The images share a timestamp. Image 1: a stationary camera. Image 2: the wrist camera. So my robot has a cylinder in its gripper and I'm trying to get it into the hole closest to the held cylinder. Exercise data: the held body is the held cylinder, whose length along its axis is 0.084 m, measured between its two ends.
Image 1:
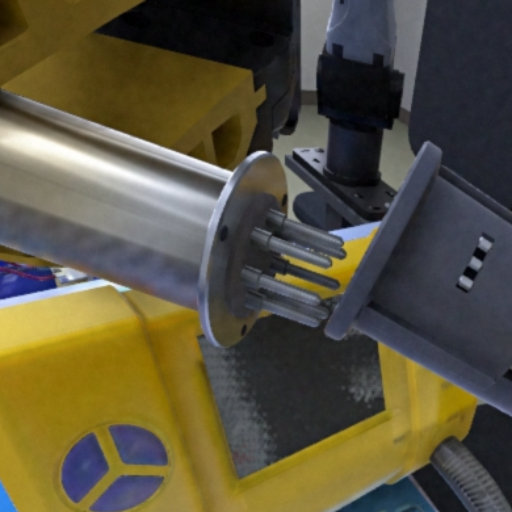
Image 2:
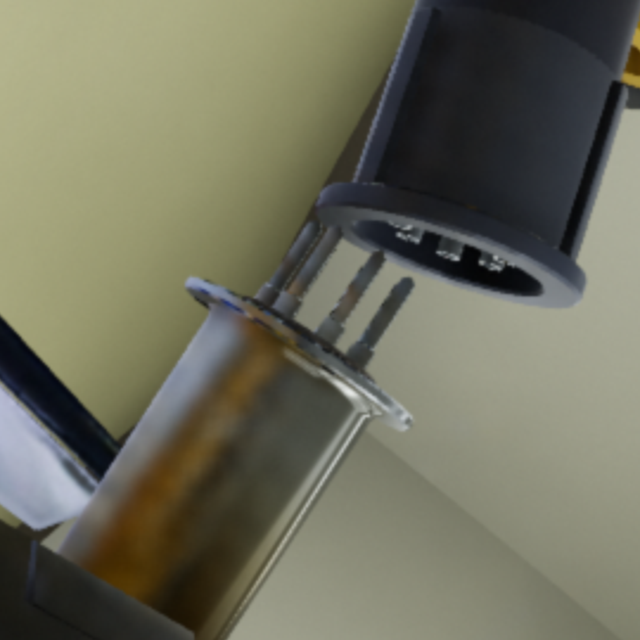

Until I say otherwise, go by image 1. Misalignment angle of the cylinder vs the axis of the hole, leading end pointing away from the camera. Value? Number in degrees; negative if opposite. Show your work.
If it were straight, the cylinder would be seen about 91° from end-on
It's seen about 100° from end-on
Its rear end leans 100 - 91 = 9° farther from the camera, so its leading end points closer to the camera
Answer: -9

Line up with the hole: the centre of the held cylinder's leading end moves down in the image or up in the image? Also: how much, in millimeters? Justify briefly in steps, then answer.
Leading end at [333, 284], hole at [372, 240]
Gap along the axis ≈ 2.0 mm
Pushed straight in, it lands at [345, 291]
Its miss has a component of 57.6 px down in the image
Scale that way ≈ 6.9 px/mm
Offset = 57.6 / 6.9 = 8.3 mm
Answer: up, 8.3 mm

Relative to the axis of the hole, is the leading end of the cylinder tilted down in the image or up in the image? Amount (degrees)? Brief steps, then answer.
Leading end at [333, 284]
30 mm back along its center line: [138, 216]
If it were straight, that would be at [136, 171]
The difference has a component of 41.0 px down in the image
At about 7.1 px/mm, that's 41.0 / 7.1 = 5.8 mm
Its rear end leans asin(5.8 / 30) = 11° that way, so its leading end points up in the image
Answer: up, 11 degrees

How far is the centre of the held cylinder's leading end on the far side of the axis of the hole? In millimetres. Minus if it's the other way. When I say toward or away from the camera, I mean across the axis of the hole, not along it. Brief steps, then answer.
Image 1: leading end at [333, 284], hole at [372, 240]
Image 2: leading end at [365, 253], hole at [447, 258]
Let g be the gap along the axis, d the offset away from image 1's camera, and s the offset downward in image 1
s ≈ 8.4 mm
In image 1 it looks 2.1 mm out along the axis: 1.0 g = 2.1
In image 2 it looks -8.5 mm across the axis (right is positive): -0.51 d - 0.86 s = -8.5
Solving: g = 2.1 mm, d = 2.5 mm
Answer: 2.5

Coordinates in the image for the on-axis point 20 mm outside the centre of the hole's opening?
[241, 161]

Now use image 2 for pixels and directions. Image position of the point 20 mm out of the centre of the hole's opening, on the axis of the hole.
[386, 433]

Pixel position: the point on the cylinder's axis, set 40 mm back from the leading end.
[163, 561]

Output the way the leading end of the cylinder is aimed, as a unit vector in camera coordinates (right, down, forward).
[0.55, -0.83, -0.08]

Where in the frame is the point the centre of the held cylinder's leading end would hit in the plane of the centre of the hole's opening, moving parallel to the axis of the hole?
[371, 236]
